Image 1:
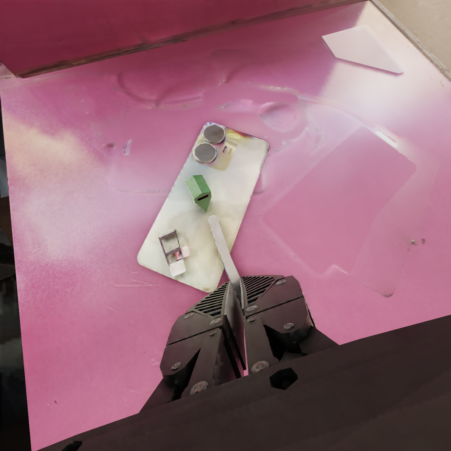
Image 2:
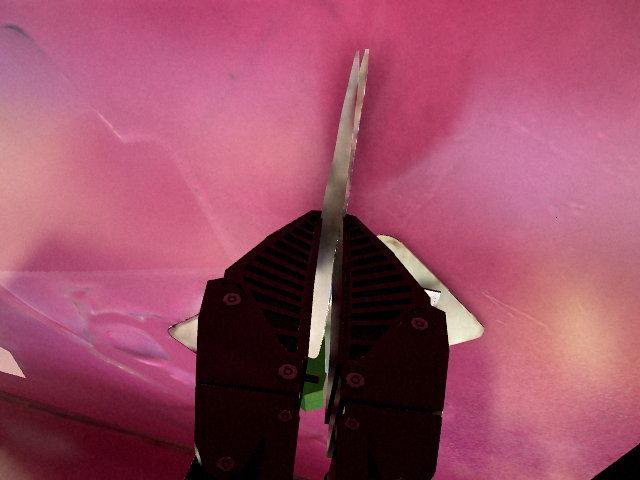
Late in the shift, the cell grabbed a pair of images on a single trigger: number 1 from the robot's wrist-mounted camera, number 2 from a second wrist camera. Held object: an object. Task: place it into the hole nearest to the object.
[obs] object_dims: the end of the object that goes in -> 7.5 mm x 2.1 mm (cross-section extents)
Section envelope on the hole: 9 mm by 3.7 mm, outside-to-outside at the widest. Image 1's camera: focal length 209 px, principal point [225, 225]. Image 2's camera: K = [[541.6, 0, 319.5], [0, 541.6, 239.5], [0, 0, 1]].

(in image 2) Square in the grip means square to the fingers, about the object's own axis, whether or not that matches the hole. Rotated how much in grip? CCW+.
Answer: -14°

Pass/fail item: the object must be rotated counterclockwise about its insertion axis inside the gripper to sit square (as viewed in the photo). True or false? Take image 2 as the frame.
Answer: True

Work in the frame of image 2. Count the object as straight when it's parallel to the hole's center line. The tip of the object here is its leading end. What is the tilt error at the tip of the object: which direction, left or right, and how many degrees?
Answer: Left, 8°

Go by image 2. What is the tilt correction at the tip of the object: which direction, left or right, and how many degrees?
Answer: Right, 8°

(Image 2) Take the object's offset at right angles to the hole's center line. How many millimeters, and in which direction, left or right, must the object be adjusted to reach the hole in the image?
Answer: 1.0 mm, left

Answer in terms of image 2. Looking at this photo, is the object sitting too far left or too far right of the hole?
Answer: It's sitting too far right.

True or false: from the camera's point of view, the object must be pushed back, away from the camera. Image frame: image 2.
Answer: False

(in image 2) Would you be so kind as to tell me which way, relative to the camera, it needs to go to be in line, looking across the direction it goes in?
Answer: Toward the camera

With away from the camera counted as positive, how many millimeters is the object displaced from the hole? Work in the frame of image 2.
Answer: 2.2 mm

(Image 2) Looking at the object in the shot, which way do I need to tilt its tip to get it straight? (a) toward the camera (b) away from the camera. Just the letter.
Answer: b

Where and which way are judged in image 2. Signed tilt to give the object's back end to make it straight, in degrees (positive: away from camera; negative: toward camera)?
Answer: -4°

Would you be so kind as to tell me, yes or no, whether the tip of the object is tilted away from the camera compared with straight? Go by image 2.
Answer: No
